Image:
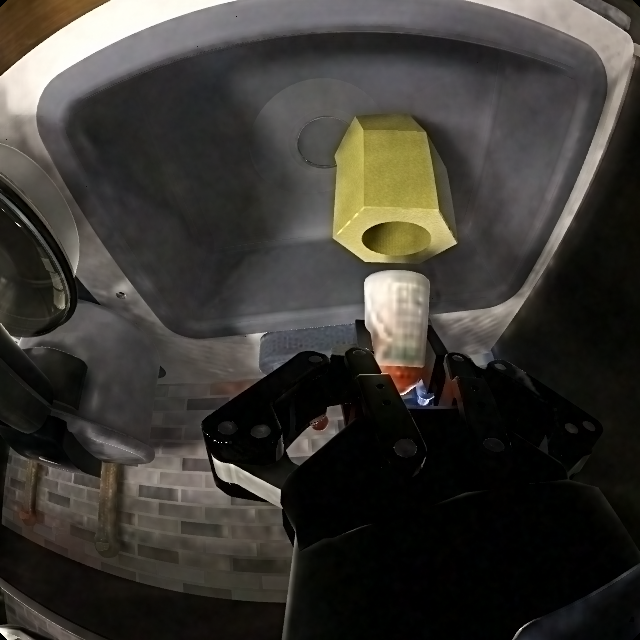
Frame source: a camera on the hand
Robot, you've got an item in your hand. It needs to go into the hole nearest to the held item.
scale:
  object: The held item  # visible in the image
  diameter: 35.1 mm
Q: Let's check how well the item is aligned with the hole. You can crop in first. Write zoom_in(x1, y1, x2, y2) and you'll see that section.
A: zoom_in(260, 170, 510, 420)
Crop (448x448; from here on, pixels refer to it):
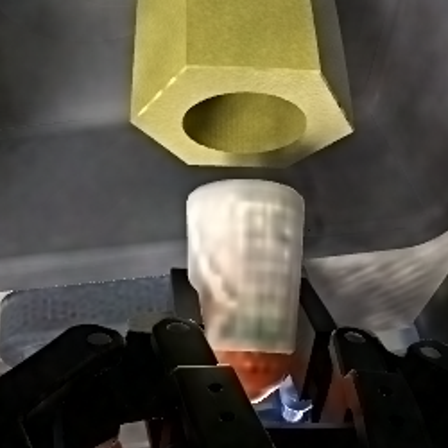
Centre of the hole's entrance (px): [244, 125]
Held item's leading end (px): [245, 196]
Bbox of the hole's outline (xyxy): [181, 92, 306, 153]
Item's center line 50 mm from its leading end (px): [240, 366]
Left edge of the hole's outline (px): [182, 126]
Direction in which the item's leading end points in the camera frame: [0.07, -0.98, 0.17]
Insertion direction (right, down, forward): [0.07, -0.97, 0.24]
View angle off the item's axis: 72°
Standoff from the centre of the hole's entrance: 17.9 mm
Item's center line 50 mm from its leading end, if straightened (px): [243, 366]
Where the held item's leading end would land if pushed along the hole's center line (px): [244, 142]
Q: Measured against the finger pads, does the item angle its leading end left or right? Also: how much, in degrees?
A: 0°
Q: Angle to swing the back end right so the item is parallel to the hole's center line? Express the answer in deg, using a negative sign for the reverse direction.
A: 1
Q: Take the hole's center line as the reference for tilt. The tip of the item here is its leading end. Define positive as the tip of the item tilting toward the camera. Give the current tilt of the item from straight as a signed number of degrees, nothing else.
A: 4
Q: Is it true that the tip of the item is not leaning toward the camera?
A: No
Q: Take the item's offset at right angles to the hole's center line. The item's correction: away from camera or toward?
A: Toward the camera.
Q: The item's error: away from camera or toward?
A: Away from the camera.
